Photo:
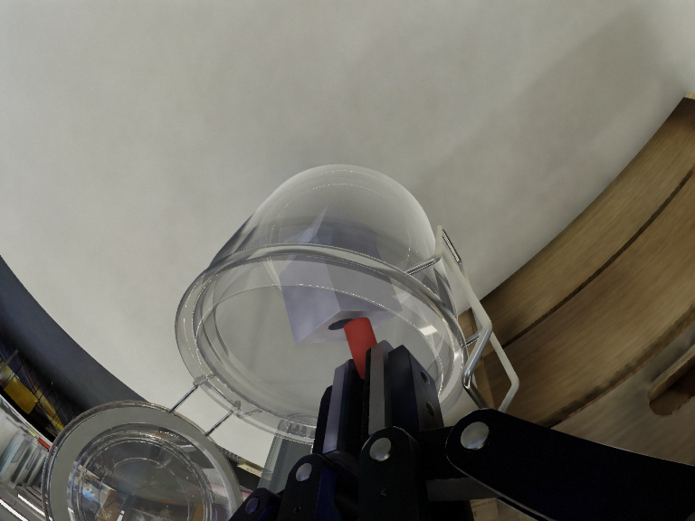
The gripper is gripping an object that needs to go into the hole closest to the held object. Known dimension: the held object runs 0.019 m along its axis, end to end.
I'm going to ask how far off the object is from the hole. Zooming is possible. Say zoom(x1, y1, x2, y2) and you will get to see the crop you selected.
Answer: zoom(310, 270, 410, 370)
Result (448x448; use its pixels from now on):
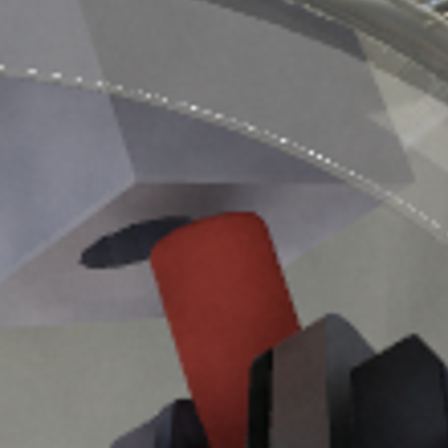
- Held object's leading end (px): (204, 233)
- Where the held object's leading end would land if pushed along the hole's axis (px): (194, 204)
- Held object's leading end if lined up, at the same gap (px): (148, 272)
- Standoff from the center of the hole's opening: 2.5 mm
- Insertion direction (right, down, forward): [-0.30, -0.83, 0.48]

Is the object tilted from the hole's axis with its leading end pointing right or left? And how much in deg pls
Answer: 0 degrees
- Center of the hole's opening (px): (138, 243)

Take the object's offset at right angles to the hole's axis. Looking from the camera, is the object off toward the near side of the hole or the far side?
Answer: Near side

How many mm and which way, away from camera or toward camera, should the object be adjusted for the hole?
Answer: 5.1 mm away from the camera.
